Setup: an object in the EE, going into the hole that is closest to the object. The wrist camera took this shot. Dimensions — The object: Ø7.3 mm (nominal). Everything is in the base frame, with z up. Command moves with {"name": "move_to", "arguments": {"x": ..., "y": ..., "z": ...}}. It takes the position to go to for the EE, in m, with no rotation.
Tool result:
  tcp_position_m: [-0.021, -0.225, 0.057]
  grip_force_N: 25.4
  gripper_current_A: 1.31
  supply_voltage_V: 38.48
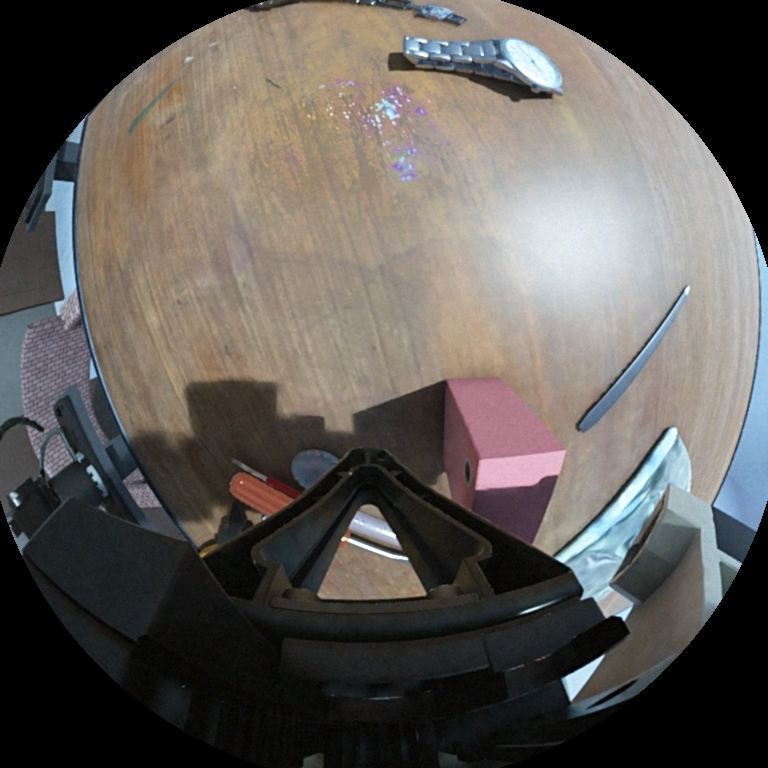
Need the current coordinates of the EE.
[-0.021, -0.225, 0.057]
